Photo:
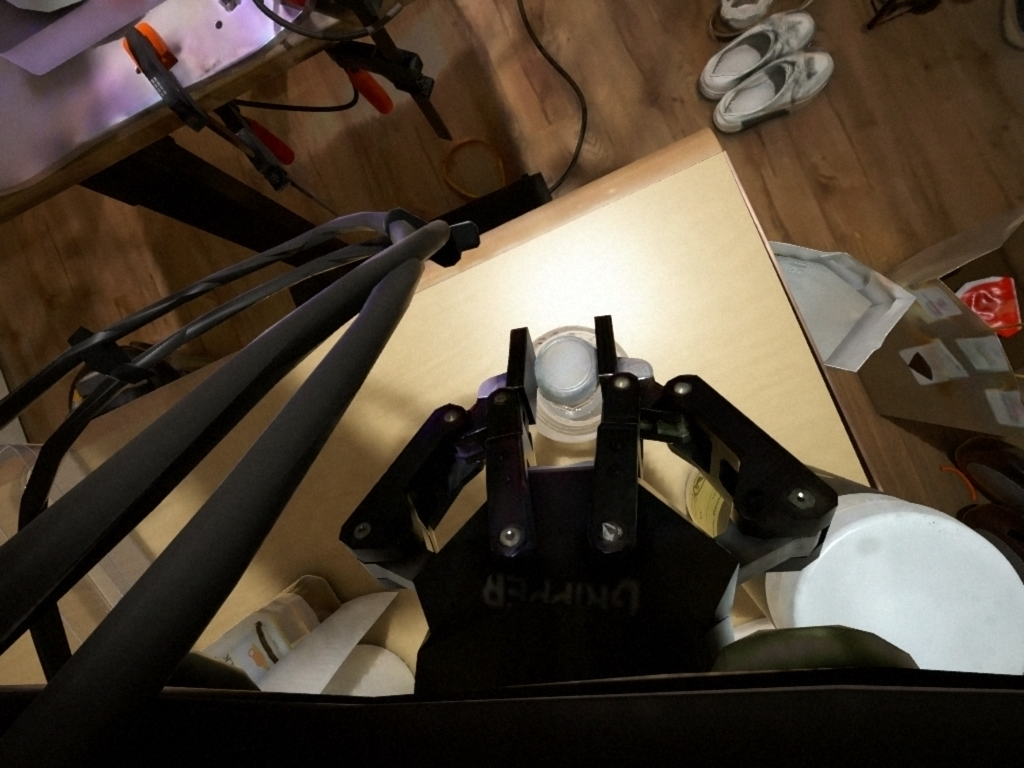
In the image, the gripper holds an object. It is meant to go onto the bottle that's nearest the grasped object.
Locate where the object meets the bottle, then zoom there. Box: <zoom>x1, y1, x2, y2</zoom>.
<zoom>500, 320, 650, 470</zoom>
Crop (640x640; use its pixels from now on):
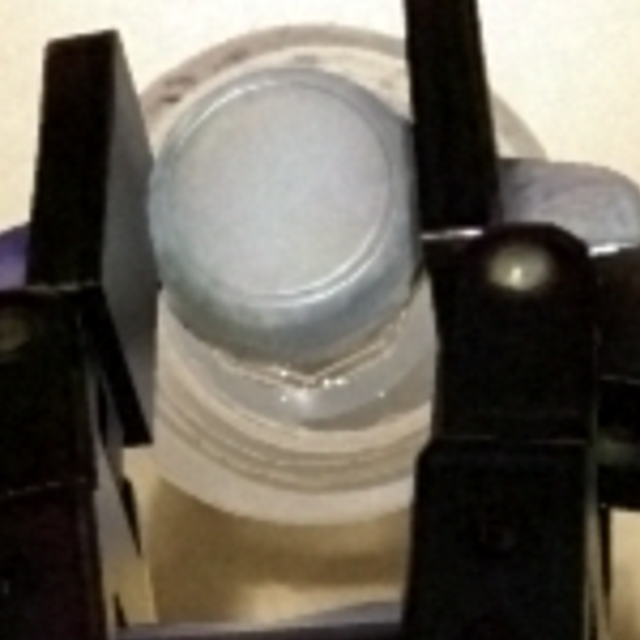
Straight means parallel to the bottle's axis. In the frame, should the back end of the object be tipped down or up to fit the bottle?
down
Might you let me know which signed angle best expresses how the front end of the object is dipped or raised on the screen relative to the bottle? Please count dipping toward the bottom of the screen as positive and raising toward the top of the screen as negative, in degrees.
+15°
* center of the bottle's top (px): (298, 276)
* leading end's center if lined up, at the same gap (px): (296, 277)
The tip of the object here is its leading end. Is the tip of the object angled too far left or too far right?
Too far right
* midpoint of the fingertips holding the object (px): (271, 84)
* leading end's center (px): (292, 223)
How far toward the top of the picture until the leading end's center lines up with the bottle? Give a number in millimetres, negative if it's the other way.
-5.5
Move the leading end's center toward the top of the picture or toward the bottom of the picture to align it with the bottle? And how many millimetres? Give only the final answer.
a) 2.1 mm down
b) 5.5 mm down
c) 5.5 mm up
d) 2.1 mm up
b
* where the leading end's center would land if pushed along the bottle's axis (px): (294, 223)
